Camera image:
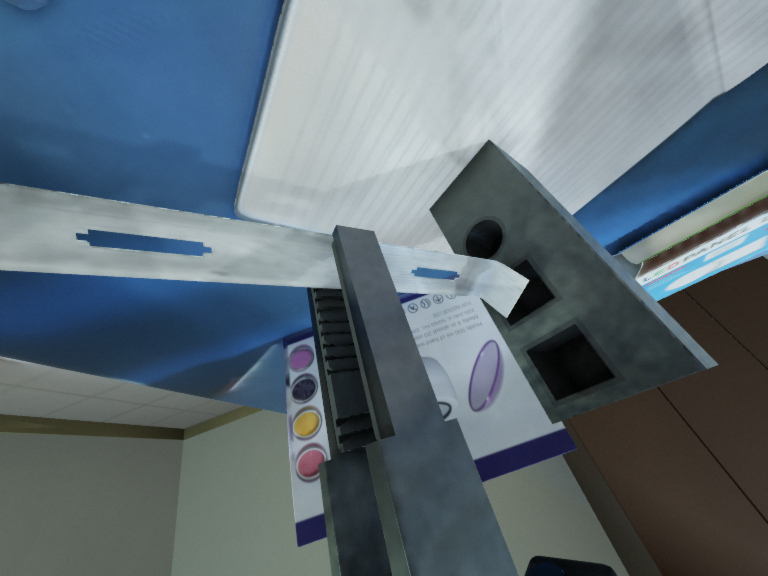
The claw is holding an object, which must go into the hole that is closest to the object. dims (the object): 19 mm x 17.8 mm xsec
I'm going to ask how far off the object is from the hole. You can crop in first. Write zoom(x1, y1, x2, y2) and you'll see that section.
zoom(390, 180, 600, 390)
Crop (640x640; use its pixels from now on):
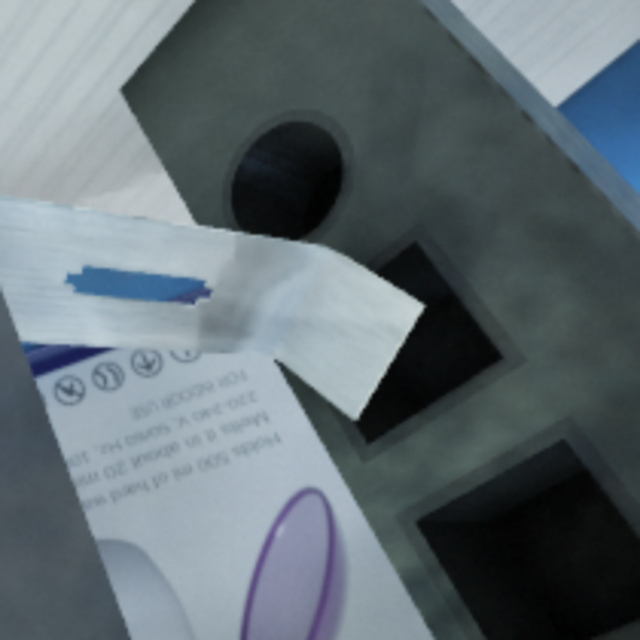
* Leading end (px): (343, 331)
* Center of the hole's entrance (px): (391, 343)
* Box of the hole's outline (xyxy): [299, 240, 503, 445]
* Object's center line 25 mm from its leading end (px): (221, 321)
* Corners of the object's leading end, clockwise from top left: (330, 246), (424, 305), (356, 419), (273, 353)
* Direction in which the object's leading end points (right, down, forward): [0.86, 0.05, 0.52]
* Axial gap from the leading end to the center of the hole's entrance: 13 mm
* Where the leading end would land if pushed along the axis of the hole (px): (387, 342)
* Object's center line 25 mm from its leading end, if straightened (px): (240, 306)
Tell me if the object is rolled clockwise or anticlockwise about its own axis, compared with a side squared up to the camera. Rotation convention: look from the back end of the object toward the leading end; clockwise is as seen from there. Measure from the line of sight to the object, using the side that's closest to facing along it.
Clockwise
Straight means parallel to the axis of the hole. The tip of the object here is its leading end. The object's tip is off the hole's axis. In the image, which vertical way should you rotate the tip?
Down
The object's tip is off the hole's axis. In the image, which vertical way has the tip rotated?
Up
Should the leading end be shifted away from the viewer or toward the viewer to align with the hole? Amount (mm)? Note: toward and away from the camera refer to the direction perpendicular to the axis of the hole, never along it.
1 mm toward
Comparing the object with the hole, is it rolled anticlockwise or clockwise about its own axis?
Anticlockwise
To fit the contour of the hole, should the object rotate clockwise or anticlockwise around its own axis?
Clockwise
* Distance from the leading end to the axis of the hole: 1 mm
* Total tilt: 8°
